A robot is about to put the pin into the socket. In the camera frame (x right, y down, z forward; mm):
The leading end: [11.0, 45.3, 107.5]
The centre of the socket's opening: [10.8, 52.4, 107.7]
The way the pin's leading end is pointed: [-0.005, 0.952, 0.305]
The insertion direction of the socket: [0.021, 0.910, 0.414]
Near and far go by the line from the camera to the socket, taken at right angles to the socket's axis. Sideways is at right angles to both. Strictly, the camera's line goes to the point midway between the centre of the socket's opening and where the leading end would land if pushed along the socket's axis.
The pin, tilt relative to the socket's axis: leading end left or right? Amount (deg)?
left, 0.7°
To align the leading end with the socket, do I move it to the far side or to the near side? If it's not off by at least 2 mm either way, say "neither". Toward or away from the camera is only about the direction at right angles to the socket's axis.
near side
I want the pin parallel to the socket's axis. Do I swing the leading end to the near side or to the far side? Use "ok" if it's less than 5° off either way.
far side
